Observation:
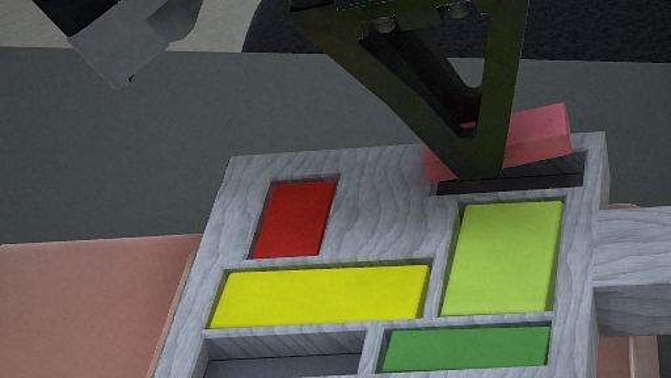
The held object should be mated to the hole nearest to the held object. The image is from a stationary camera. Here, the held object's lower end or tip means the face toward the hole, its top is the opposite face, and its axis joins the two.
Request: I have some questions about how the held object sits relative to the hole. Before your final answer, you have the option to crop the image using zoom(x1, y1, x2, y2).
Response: zoom(300, 0, 640, 340)
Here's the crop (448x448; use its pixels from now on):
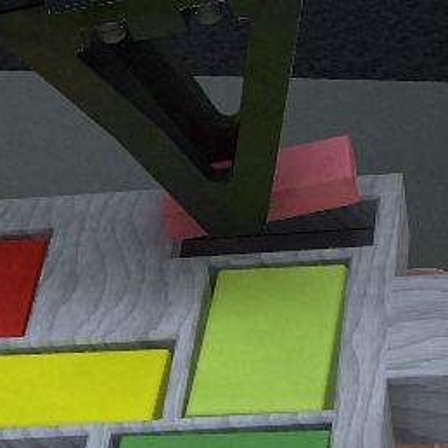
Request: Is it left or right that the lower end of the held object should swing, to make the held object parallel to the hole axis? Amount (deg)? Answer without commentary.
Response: Left, 6°
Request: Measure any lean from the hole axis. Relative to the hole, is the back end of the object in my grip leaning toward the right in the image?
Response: No
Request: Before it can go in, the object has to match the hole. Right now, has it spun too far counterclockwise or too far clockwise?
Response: counterclockwise
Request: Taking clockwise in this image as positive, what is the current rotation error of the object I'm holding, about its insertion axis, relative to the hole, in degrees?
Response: -6°
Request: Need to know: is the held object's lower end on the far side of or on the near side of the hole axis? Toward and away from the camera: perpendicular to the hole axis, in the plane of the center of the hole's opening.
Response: Far side
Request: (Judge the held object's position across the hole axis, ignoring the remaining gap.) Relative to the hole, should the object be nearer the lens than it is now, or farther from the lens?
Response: Nearer
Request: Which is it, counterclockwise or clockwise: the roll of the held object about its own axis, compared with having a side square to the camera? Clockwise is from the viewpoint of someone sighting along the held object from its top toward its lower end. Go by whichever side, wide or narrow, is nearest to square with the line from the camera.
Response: Clockwise
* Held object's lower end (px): (263,202)
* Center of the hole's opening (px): (273,226)
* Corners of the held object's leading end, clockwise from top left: (170,201), (355,161), (360,203), (170,243)
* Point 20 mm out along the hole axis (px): (263,148)
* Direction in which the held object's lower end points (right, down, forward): [0.26, 0.83, 0.49]
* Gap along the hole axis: 3.5 mm
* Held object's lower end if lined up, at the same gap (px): (271,212)
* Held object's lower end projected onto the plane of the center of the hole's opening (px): (265,216)
